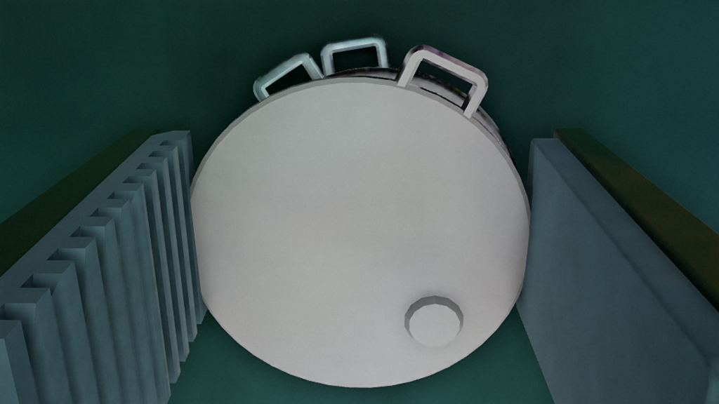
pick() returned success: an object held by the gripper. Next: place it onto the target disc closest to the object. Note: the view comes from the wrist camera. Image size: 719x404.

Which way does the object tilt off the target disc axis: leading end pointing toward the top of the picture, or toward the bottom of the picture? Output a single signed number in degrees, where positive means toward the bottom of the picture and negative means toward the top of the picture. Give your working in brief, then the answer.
Leading end at (364, 228)
10 mm back along its center line: (362, 269)
If it were straight, that would be at (363, 252)
The difference has a component of 17.4 px toward the bottom of the picture
At about 8.84 px/mm, that's 17.4 / 8.84 = 2.0 mm
Its back end leans asin(2.0 / 10) = 12° that way, so its leading end points toward the top of the picture
Answer: -12
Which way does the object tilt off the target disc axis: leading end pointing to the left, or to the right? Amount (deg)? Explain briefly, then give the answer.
Leading end at (364, 228)
10 mm back along its center line: (362, 269)
If it were straight, that would be at (363, 252)
The difference has a component of 1.4 px to the left
At about 9.26 px/mm, that's 1.4 / 9.26 = 0.2 mm
Its back end leans asin(0.2 / 10) = 1° that way, so its leading end points to the right
Answer: right, 1°
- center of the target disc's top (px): (367, 202)
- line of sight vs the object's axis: 26°
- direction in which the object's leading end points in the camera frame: [0.04, -0.41, 0.91]
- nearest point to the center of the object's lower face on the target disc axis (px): (366, 230)
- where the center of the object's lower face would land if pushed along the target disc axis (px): (366, 201)
